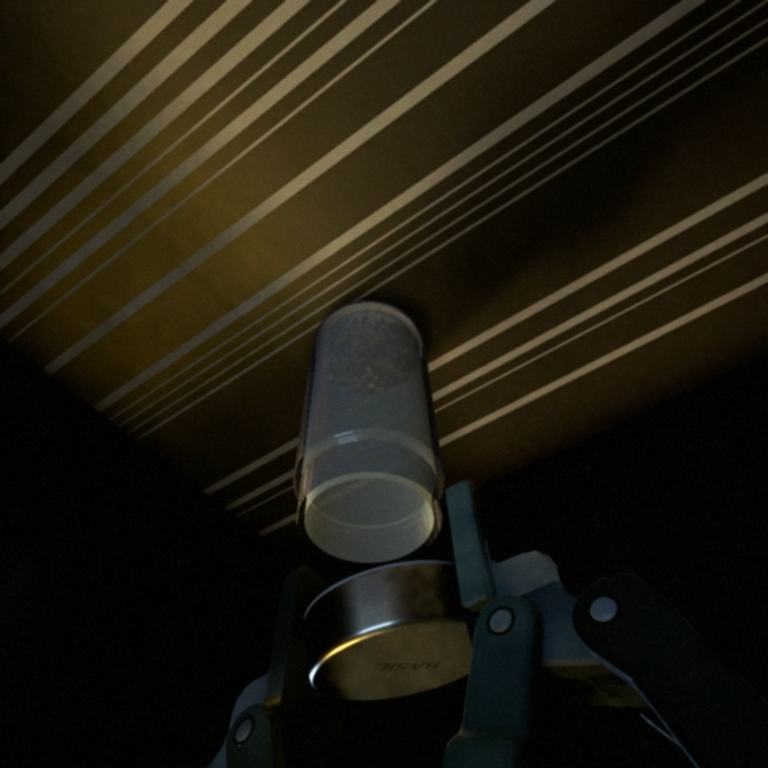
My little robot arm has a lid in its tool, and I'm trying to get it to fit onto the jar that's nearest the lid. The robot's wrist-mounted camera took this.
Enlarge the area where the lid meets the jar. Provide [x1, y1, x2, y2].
[200, 340, 610, 750]
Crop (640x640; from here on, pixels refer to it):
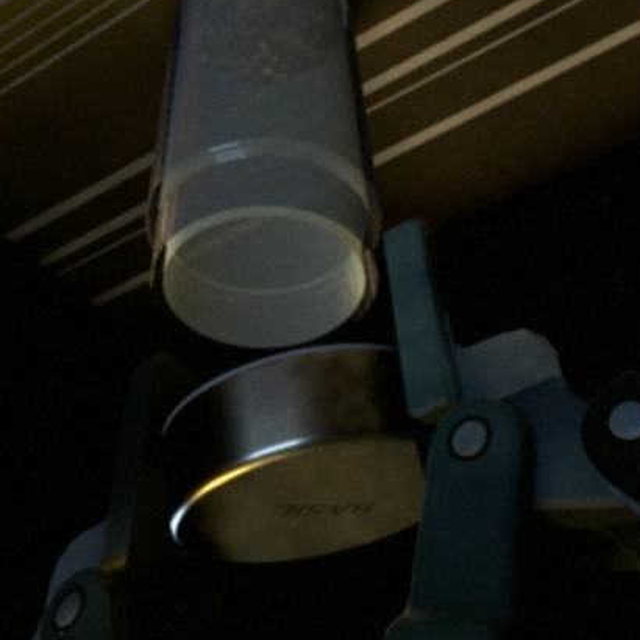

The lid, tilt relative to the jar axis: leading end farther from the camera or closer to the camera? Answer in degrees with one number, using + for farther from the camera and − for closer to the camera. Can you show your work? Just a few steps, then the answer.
Leading end at (305, 416)
10 mm back along its center line: (318, 481)
If it were straight, that would be at (308, 478)
The difference has a component of 5.0 px farther from the camera
At about 3.55 px/mm, that's 5.0 / 3.55 = 1.4 mm
Its rear end leans asin(1.4 / 10) = 8° that way, so its leading end points closer to the camera
Final answer: -8

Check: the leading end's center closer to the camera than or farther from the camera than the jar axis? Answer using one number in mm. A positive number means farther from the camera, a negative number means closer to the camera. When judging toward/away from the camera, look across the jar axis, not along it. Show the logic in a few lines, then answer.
Leading end at (305, 416), jar at (264, 234)
Gap along the axis ≈ 35.5 mm
Pushed straight on, it lands at (298, 243)
Its miss has a component of 10.8 px farther from the camera
Scale that way ≈ 3.68 px/mm
Offset = 10.8 / 3.68 = 2.9 mm
Final answer: 2.9

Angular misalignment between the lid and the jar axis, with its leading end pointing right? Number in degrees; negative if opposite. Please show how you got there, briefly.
Leading end at (305, 416)
10 mm back along its center line: (318, 481)
If it were straight, that would be at (308, 478)
The difference has a component of 10.4 px right
At about 6.78 px/mm, that's 10.4 / 6.78 = 1.5 mm
Its rear end leans asin(1.5 / 10) = 9° that way, so its leading end points left
Final answer: -9

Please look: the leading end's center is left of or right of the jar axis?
Right

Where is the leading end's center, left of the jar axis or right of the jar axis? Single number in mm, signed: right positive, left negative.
6.3
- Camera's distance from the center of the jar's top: 17.0 cm
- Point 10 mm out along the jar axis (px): (264, 276)
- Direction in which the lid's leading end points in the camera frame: [-0.18, -0.70, 0.69]
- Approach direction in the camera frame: [-0.02, -0.60, 0.80]
